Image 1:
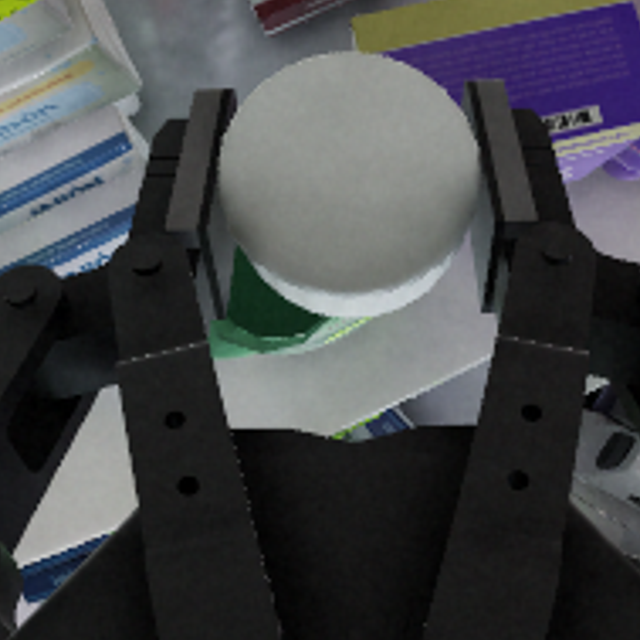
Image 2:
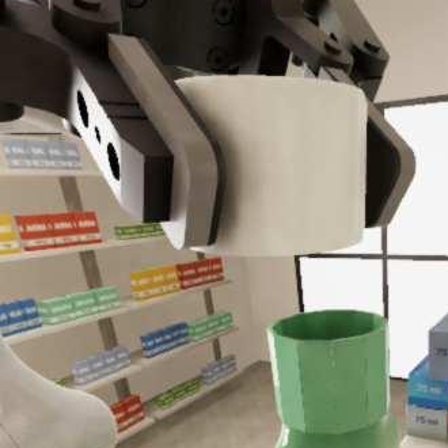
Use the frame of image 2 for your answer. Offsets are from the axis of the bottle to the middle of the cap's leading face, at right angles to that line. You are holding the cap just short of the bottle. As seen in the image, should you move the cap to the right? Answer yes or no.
Yes
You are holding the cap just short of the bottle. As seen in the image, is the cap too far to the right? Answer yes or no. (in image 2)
No
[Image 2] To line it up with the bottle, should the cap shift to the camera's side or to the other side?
the other side
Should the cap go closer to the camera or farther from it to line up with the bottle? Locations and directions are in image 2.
Farther
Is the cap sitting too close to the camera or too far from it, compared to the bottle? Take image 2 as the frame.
Too close
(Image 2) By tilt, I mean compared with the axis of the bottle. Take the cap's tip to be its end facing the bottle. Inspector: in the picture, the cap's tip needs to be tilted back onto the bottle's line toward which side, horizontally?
Right
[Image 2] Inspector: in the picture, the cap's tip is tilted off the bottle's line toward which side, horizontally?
Left
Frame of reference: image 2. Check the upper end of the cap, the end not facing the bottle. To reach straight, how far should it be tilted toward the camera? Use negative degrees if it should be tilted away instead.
-4.5°
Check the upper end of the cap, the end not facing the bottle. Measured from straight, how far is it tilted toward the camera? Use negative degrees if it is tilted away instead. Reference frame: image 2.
4.5°
